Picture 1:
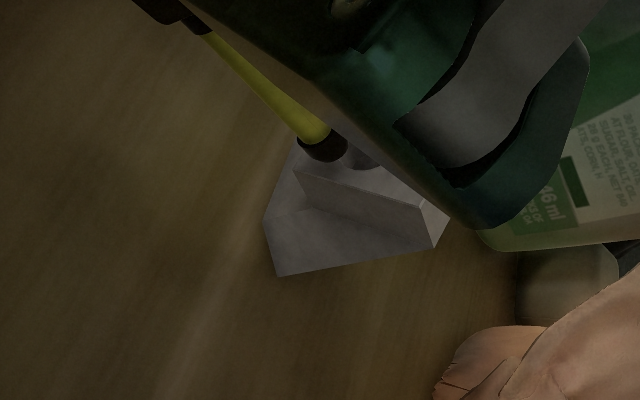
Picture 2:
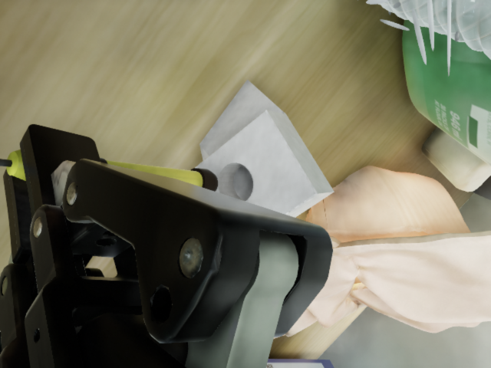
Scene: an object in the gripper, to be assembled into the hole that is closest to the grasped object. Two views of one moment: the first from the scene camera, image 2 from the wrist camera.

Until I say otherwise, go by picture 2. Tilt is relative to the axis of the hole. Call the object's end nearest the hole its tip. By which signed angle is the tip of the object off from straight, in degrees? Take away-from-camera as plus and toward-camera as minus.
-8°
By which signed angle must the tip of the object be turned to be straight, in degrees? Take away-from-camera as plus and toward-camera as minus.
+8°
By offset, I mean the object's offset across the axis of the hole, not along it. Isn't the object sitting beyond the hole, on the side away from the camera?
Yes
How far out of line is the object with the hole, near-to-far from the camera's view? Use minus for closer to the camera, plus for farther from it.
+9.7 mm
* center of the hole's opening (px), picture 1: [367, 145]
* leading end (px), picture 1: [332, 149]
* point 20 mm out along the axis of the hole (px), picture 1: [348, 97]
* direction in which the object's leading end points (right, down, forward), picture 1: [0.47, 0.57, 0.68]
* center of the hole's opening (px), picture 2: [235, 183]
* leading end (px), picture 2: [209, 183]
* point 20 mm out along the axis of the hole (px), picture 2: [209, 184]
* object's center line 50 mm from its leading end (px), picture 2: [116, 168]
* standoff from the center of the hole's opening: 5.8 mm
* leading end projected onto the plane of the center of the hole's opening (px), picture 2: [216, 183]
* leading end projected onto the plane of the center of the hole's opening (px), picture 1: [338, 162]
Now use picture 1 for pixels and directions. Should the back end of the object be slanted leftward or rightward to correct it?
It should be slanted rightward.
